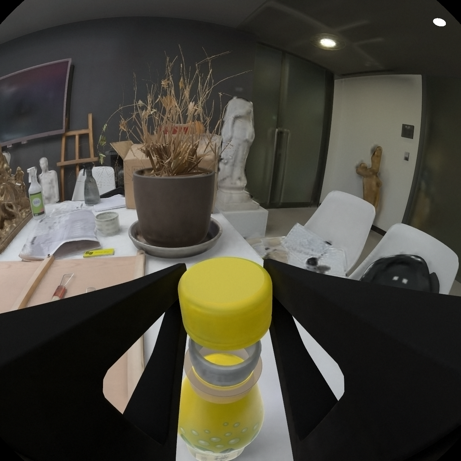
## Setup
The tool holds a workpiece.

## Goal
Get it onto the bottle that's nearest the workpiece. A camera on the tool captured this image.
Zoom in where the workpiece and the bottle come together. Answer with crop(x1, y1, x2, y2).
crop(150, 230, 300, 380)
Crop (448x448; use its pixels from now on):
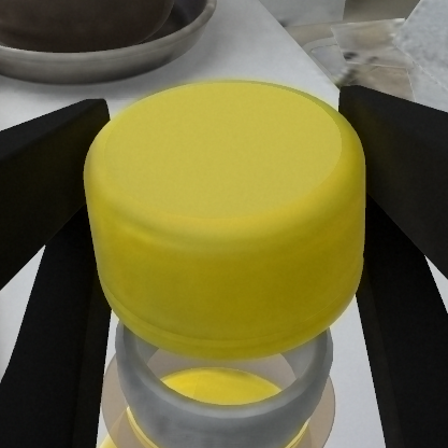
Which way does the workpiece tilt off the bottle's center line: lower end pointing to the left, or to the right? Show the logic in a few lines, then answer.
Lower end at [231, 262]
10 mm back along its center line: [226, 199]
If it were straight, that would be at [237, 200]
The difference has a component of 10.9 px to the left
At about 9.09 px/mm, that's 10.9 / 9.09 = 1.2 mm
Its top leans asin(1.2 / 10) = 7° that way, so its lower end points to the right
Answer: right
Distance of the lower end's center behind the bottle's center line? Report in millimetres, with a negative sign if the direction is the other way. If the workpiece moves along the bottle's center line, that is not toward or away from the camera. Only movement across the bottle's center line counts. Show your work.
Lower end at [231, 262], bottle at [225, 330]
Gap along the axis ≈ 7.3 mm
Pushed straight on, it lands at [227, 299]
Its miss has a component of 30.8 px away from the viewer
Scale that way ≈ 6.11 px/mm
Offset = 30.8 / 6.11 = 5.0 mm
Answer: 5.0
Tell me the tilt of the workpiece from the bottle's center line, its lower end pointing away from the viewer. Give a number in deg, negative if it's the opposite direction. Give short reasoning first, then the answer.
Lower end at [231, 262]
10 mm back along its center line: [226, 199]
If it were straight, that would be at [237, 200]
The difference has a component of 1.4 px away from the viewer
At about 5.93 px/mm, that's 1.4 / 5.93 = 0.2 mm
Its top leans asin(0.2 / 10) = 1° that way, so its lower end points toward the viewer
Answer: -1
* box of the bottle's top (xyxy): [119, 256, 329, 420]
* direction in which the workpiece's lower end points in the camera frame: [0.04, 0.93, 0.37]
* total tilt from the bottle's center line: 7°
